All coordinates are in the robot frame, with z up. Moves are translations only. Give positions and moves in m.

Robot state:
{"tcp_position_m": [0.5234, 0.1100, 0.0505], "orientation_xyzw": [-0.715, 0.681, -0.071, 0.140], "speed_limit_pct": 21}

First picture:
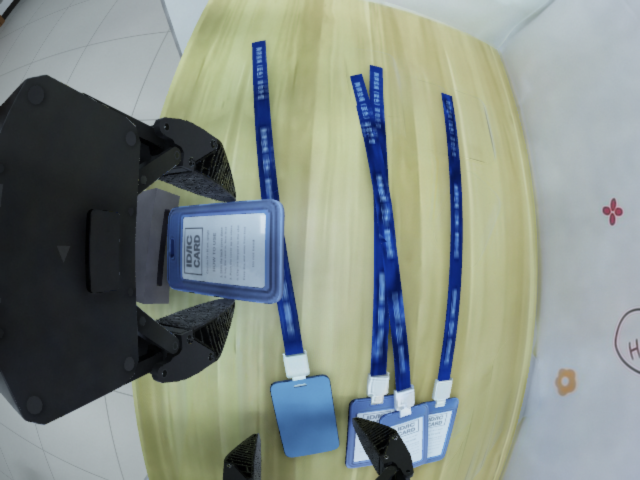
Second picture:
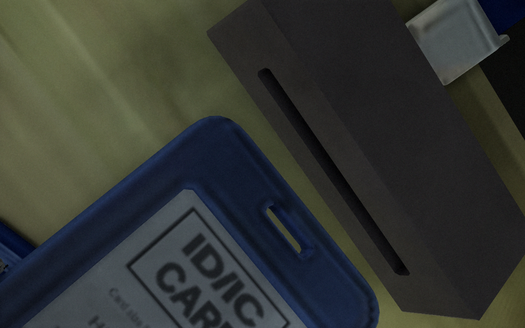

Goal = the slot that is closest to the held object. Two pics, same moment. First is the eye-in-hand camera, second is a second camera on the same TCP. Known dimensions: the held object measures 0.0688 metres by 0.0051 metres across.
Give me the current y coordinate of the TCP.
0.1100
